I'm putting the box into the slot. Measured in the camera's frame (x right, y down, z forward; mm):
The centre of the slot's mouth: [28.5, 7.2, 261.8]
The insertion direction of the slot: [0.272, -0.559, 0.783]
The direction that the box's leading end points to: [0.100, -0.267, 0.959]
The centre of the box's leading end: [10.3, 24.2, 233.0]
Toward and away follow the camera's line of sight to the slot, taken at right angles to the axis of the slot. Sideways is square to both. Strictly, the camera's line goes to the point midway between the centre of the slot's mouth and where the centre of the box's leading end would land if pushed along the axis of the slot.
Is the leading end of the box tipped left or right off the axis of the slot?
Left
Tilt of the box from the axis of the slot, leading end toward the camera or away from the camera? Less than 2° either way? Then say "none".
Away
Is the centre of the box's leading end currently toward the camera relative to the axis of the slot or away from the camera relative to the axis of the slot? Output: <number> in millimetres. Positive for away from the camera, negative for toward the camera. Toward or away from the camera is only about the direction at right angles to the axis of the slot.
-1.1
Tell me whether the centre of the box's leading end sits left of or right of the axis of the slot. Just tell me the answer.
Left
